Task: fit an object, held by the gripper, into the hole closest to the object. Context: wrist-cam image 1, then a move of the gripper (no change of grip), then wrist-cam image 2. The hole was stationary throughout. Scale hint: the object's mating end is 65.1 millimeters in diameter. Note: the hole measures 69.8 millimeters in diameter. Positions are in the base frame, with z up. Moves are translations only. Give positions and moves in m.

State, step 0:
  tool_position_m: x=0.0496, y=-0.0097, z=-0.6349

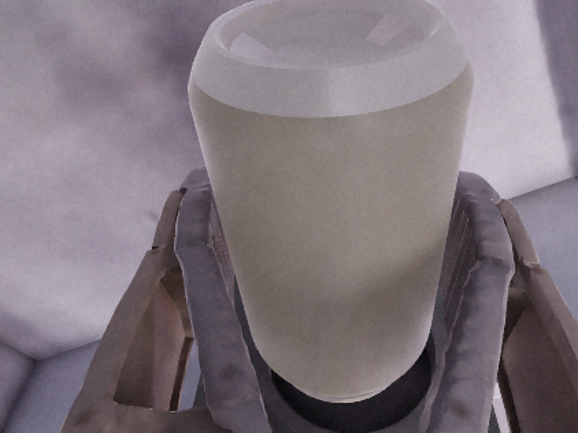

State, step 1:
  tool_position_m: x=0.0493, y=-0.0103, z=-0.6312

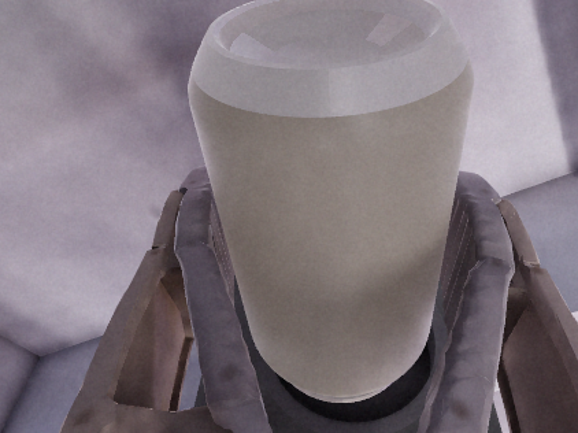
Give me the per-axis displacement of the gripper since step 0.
x=-0.0003, y=-0.0006, z=0.0037
